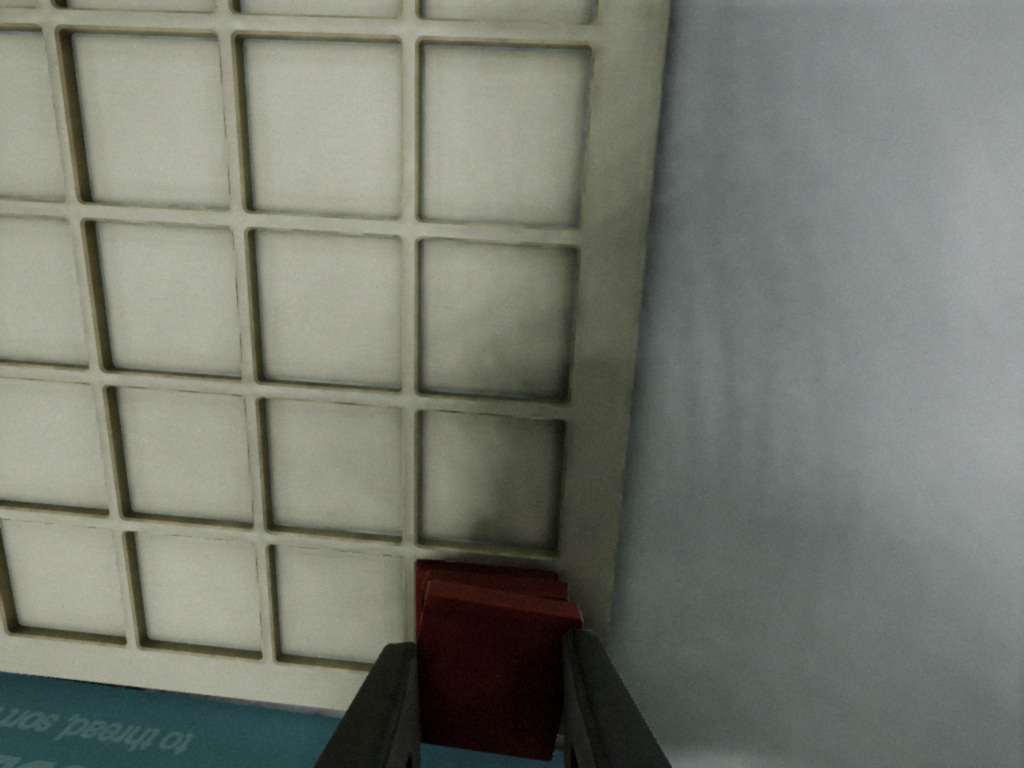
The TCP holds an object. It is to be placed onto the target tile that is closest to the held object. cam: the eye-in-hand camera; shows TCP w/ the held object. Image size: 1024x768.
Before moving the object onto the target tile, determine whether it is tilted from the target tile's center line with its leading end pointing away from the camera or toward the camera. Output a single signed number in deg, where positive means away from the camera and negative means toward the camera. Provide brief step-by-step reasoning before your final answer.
If it were straight, the object would be seen about 40° from end-on
It's seen about 33° from end-on
Its rear end leans 40 - 33 = 7° toward the camera, so its leading end points away from the camera
Answer: 7
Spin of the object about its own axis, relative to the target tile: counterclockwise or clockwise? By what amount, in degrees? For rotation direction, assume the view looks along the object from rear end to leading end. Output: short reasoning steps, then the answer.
Across its leading end, its midline runs from [415, 648] to [563, 671]
Matched to the target tile, that would run from [414, 658] to [564, 662]
So it's rolled about 8° clockwise
Answer: 8 deg clockwise
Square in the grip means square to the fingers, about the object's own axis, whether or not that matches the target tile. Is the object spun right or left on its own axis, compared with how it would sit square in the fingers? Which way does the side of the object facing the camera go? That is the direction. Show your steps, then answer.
Across its leading end, its midline runs from [415, 648] to [563, 671]
Square in the fingers, that would run from [414, 663] to [565, 657]
So it's rolled about 12° right
Answer: Right
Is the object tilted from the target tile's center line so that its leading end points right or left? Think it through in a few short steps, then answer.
Leading end at [490, 660]
10 mm back along its center line: [490, 700]
If it were straight, that would be at [482, 706]
The difference has a component of 7.3 px right
At about 6.67 px/mm, that's 7.3 / 6.67 = 1.1 mm
Its rear end leans asin(1.1 / 10) = 6° that way, so its leading end points left
Answer: Left
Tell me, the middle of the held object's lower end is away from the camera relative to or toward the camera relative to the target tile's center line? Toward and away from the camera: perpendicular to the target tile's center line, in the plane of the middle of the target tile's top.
Toward
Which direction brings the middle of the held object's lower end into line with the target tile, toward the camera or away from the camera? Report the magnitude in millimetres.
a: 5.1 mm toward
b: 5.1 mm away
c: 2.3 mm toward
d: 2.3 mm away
d
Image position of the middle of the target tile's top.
[491, 655]
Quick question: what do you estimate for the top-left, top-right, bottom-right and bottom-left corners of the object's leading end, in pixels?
[429, 578], [579, 602], [548, 738], [402, 717]
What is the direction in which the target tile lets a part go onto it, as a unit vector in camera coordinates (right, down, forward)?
[0.09, -0.24, 0.97]
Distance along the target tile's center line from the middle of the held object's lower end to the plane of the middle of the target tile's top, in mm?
4.0 mm
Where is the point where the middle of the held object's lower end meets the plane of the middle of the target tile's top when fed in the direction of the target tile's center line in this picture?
[493, 644]
